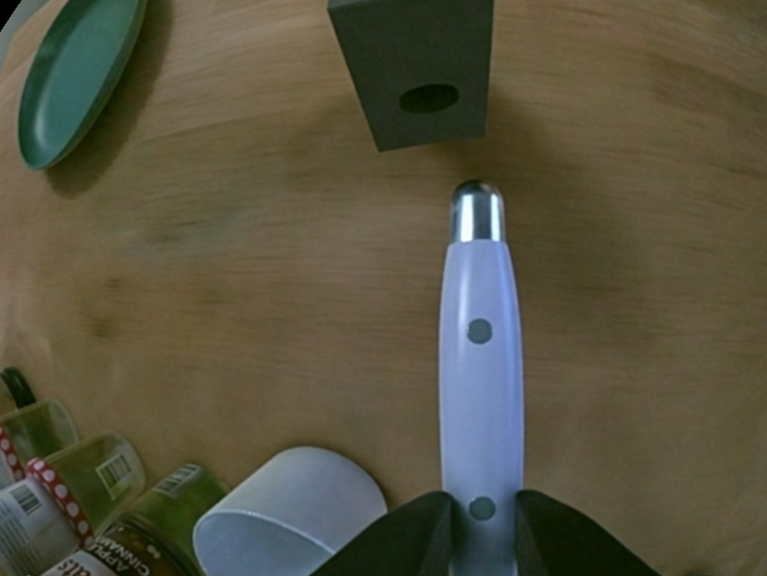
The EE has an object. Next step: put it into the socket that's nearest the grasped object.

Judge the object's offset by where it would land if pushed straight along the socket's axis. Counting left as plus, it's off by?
-8.5 mm

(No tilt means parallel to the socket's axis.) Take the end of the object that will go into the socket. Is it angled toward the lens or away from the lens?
Away from the lens

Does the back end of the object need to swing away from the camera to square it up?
Yes

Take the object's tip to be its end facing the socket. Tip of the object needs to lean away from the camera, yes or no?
No

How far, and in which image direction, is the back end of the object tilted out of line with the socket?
7.4° to the left

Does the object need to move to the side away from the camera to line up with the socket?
Yes

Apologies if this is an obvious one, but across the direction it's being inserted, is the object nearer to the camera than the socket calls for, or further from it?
nearer
